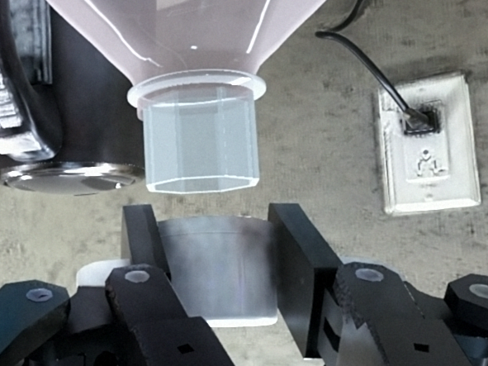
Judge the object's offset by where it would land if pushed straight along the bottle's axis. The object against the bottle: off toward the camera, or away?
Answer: away
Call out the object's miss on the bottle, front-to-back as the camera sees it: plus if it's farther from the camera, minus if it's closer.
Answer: +13 mm
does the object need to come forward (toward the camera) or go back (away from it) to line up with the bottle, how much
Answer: forward, 13 mm
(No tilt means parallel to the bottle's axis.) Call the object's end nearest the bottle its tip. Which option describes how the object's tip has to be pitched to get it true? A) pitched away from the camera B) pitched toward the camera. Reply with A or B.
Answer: B
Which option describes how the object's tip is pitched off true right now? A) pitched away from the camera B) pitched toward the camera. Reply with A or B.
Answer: A
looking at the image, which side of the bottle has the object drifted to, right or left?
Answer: right
